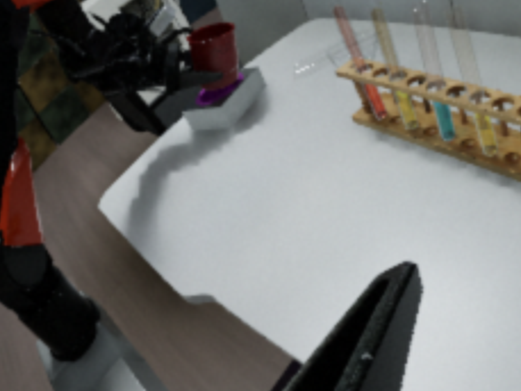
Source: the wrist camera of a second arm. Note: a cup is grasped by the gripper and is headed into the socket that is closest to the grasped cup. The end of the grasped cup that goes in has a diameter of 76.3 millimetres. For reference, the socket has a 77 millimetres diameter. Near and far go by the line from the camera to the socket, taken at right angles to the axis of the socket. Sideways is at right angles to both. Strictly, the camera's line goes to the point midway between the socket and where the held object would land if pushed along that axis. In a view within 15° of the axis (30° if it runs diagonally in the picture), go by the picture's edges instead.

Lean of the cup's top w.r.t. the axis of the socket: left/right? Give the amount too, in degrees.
right, 13°
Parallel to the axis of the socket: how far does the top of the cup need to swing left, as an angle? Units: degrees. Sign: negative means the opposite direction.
+13
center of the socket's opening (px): [218, 88]
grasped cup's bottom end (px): [219, 80]
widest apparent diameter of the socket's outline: 45 px
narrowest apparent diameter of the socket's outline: 15 px
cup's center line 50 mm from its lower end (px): [214, 53]
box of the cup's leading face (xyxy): [200, 71, 238, 90]
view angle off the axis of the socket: 69°
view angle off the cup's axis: 67°
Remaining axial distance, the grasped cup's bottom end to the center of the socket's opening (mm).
Hard to tell from this far: roughly 0 to 50 mm. A closer look would help.
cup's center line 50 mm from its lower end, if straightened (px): [207, 55]
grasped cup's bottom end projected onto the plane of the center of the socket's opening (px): [223, 88]
